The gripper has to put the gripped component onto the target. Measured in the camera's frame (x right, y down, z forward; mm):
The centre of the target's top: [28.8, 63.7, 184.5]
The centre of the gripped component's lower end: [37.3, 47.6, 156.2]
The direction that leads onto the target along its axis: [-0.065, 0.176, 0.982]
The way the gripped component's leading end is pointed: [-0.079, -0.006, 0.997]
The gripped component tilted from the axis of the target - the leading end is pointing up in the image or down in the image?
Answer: up

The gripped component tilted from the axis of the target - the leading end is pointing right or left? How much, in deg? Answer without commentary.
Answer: 1° left

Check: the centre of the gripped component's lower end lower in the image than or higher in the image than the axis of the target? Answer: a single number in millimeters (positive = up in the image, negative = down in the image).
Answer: 11

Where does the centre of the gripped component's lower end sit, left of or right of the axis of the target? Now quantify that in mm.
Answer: 6 mm right
